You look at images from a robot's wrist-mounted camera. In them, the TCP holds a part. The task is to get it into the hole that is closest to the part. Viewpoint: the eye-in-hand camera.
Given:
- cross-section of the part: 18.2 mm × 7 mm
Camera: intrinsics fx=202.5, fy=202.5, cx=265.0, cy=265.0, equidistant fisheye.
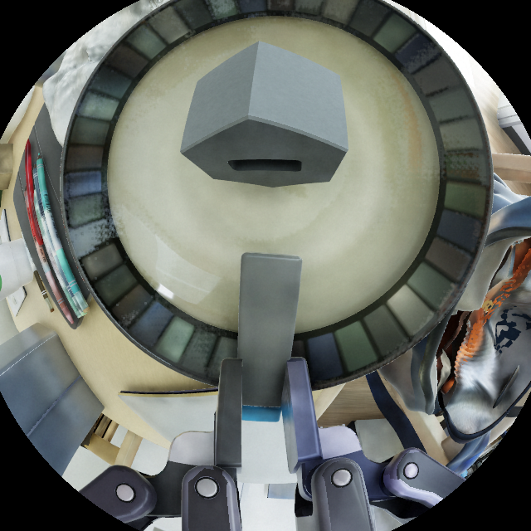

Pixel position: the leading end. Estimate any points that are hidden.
(272, 253)

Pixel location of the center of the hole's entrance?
(265, 165)

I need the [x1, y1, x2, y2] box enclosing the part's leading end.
[240, 250, 303, 257]

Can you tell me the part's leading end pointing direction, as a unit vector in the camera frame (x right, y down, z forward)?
[0.07, -0.98, -0.16]

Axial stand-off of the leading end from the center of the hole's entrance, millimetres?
24 mm

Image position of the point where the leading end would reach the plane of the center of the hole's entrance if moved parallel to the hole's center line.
(276, 177)

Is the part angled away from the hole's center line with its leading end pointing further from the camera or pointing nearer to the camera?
Nearer

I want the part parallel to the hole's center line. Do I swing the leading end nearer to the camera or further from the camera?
Further

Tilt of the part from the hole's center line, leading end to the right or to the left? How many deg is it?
1 degree right

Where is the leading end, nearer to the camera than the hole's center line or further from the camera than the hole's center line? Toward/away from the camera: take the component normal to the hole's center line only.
Further

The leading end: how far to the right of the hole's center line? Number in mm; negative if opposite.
3

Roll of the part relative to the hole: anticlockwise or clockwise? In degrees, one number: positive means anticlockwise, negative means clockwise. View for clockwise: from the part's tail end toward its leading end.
-7

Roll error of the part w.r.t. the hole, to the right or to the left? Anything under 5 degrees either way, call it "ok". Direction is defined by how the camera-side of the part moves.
Right

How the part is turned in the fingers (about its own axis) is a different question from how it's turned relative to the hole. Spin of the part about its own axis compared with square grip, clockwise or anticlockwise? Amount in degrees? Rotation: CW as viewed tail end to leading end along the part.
5 degrees anticlockwise
